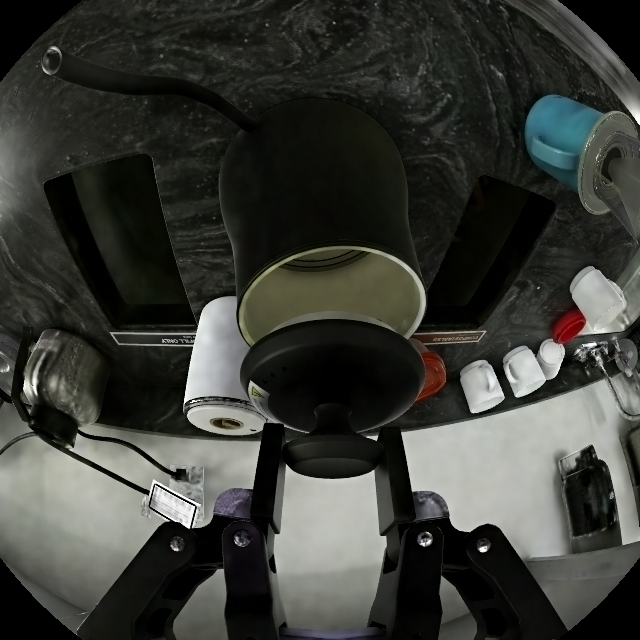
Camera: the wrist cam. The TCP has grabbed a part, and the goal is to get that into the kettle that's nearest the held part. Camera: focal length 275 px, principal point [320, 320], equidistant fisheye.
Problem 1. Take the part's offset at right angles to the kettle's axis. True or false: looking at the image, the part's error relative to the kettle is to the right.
False

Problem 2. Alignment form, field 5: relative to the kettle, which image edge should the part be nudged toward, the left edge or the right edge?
Right edge

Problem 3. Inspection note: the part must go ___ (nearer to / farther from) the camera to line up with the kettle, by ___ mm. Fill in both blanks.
Nearer to, 19 mm

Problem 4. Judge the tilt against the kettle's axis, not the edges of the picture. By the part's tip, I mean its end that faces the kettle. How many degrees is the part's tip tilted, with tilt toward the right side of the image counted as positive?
5°

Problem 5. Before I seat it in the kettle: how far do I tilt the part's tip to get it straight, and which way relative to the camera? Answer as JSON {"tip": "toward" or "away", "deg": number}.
{"tip": "toward", "deg": 7}

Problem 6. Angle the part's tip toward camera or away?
toward

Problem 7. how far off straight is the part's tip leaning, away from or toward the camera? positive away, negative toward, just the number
+7°
